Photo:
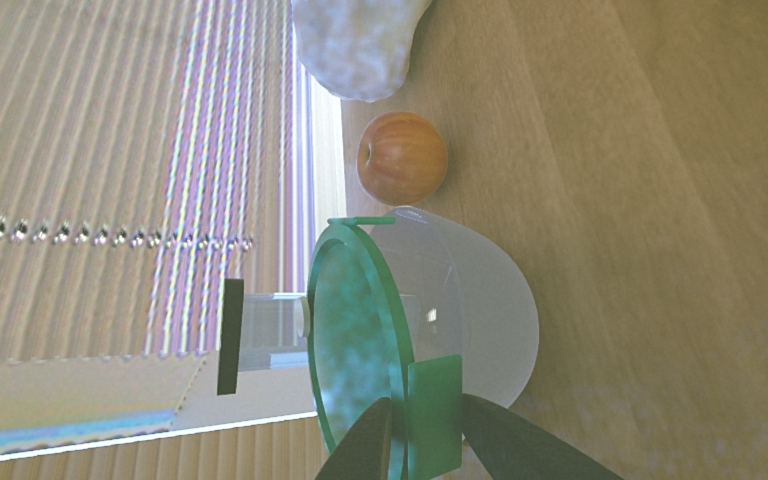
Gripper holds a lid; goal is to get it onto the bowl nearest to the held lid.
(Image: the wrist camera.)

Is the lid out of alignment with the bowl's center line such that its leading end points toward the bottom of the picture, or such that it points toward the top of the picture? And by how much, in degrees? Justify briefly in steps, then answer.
Leading end at (378, 349)
30 mm back along its center line: (327, 358)
If it were straight, that would be at (327, 352)
The difference has a component of 5.9 px toward the bottom of the picture
At about 1.99 px/mm, that's 5.9 / 1.99 = 3.0 mm
Its rear end leans asin(3.0 / 30) = 6° that way, so its leading end points toward the top of the picture
Answer: 6° up
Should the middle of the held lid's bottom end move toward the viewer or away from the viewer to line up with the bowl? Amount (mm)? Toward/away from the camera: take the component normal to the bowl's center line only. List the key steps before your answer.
Leading end at (378, 349), bowl at (391, 323)
Gap along the axis ≈ 9.2 mm
Pushed straight on, it lands at (393, 348)
Its miss has a component of 0.4 px toward the viewer
Scale that way ≈ 0.76 px/mm
Offset = 0.4 / 0.76 = 0.5 mm
Answer: 0.5 mm away
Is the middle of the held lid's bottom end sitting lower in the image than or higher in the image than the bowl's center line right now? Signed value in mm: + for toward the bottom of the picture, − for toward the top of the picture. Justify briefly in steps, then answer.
Leading end at (378, 349), bowl at (391, 323)
Gap along the axis ≈ 9.2 mm
Pushed straight on, it lands at (393, 348)
Its miss has a component of 24.8 px toward the bottom of the picture
Scale that way ≈ 1.78 px/mm
Offset = 24.8 / 1.78 = 13.9 mm
Answer: 13.9
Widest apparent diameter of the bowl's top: 256 px
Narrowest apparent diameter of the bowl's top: 112 px
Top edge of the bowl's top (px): (385, 211)
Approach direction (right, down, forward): [0.91, 0.07, 0.42]
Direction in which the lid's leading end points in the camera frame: [0.90, -0.03, 0.44]
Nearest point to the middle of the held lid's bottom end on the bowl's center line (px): (377, 323)
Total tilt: 6°
